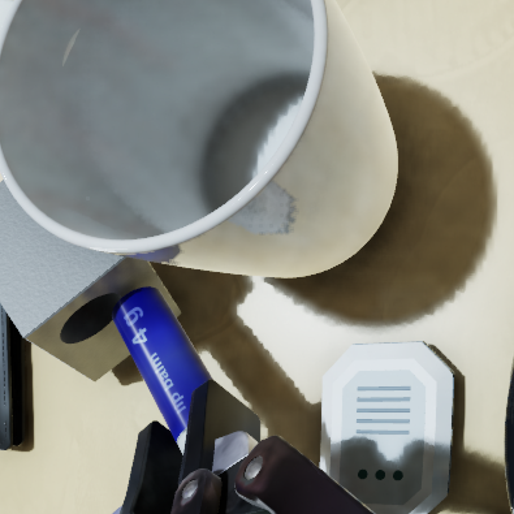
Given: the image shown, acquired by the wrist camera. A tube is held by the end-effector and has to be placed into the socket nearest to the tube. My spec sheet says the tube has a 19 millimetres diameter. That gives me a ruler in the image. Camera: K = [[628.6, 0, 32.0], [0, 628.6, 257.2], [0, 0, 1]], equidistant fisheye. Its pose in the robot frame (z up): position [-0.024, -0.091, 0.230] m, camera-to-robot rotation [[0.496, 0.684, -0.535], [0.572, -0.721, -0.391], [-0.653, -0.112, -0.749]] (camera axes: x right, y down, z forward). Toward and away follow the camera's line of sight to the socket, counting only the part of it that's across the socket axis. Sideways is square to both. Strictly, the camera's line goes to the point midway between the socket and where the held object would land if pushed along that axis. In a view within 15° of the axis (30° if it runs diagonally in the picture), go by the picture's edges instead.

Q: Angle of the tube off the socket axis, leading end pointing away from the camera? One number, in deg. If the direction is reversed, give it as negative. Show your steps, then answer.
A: If it were straight, the tube would be seen about 67° from end-on
It's seen about 55° from end-on
Its tail end leans 67 - 55 = 12° towards the camera, so its leading end points away from the camera
So: 12

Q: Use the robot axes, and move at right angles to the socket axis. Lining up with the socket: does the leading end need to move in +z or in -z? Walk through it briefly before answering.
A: Move right ≈ -14.8 mm, along [0.00, 0.91, -0.41]
Move away from the camera ≈ -5.4 mm, along [0.00, -0.41, -0.91]
z: -14.8 × -0.41 + -5.4 × -0.91 = 11.0 mm
So: +z

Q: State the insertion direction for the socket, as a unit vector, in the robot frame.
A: [-1.00, 0.00, 0.00]

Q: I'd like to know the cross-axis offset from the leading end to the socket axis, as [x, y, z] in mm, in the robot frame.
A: [0.0, -11.3, 11.0]

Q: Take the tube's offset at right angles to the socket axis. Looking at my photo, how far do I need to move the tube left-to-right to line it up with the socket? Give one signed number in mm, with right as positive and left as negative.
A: -14.8 mm

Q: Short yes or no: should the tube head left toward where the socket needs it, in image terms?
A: Yes

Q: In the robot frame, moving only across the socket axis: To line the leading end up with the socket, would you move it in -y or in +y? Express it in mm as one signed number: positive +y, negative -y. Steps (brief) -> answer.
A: Move right ≈ -14.8 mm, along [0.00, 0.91, -0.41]
Move away from the camera ≈ -5.4 mm, along [0.00, -0.41, -0.91]
y: -14.8 × 0.91 + -5.4 × -0.41 = -11.3 mm
So: -11.3

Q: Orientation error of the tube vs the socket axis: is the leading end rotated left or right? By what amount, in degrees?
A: 8° right

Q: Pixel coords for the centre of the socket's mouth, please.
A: (91, 319)

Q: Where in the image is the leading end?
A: (136, 305)

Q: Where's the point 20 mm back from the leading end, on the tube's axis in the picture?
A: (161, 349)

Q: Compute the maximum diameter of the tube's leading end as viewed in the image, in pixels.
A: 55

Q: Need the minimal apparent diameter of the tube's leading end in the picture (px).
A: 32

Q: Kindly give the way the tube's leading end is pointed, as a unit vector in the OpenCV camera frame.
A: [-0.30, -0.66, 0.69]

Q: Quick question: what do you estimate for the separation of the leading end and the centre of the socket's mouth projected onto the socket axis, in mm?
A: 3.9

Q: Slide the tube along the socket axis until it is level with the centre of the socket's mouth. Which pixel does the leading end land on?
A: (130, 297)

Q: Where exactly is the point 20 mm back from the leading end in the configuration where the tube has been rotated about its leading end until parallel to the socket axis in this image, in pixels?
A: (171, 349)

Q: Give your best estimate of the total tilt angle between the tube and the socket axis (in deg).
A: 15
